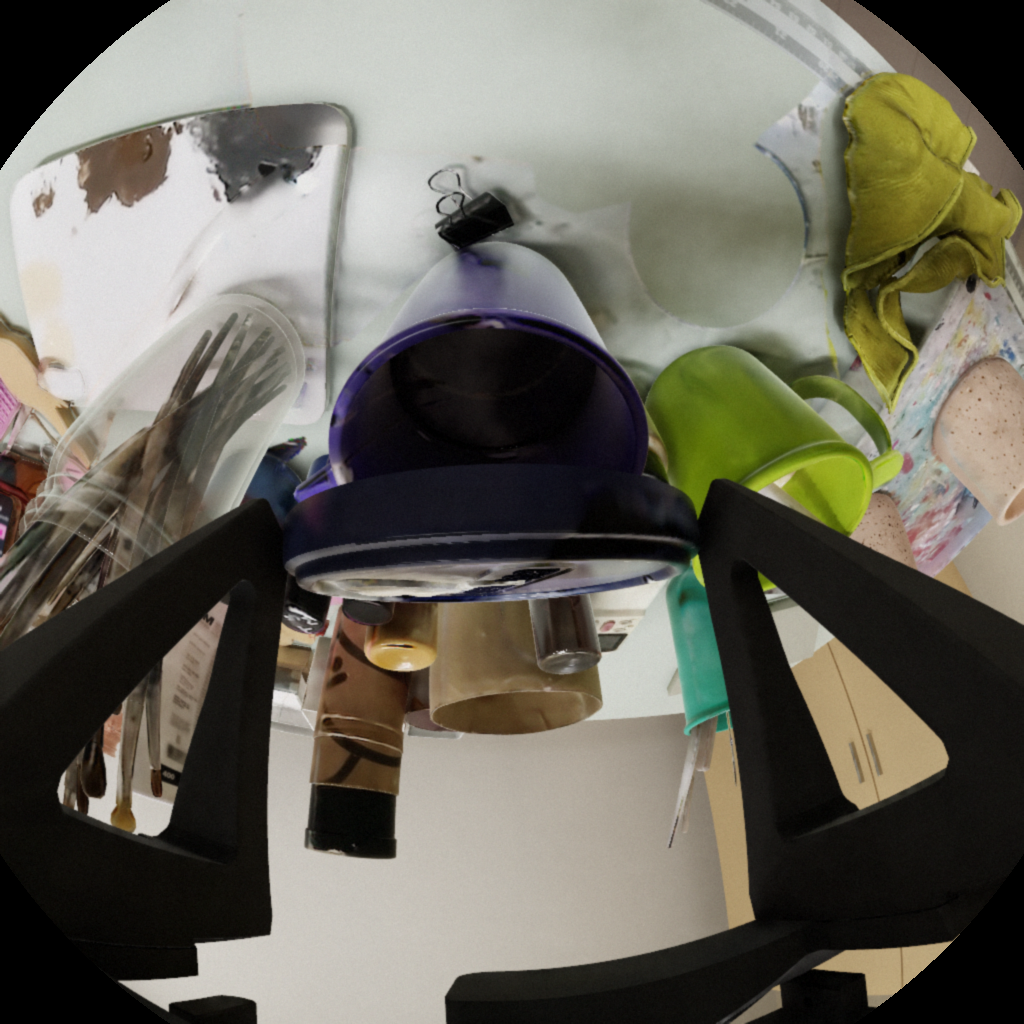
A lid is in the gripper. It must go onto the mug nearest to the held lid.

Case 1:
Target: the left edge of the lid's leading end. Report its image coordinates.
(304, 545)

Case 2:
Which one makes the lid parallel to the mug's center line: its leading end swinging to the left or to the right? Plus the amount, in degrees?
right, 1°

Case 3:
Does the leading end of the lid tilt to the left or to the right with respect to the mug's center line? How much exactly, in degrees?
left, 1°

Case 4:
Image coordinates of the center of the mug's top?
(489, 470)

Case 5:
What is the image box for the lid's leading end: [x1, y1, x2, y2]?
[285, 463, 695, 567]

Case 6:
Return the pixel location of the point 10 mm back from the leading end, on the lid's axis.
(495, 583)

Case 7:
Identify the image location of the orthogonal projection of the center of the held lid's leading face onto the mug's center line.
(492, 541)

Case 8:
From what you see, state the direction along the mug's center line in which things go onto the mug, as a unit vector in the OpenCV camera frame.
[-0.06, -0.73, 0.68]

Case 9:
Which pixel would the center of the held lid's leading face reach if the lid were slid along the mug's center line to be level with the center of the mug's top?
(490, 468)

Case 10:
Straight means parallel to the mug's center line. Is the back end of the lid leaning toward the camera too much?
No

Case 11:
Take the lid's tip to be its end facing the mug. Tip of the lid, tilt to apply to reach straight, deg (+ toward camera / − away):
-28°

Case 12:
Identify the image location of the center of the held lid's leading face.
(492, 539)

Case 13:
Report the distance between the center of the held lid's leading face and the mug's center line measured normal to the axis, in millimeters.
0.8 mm
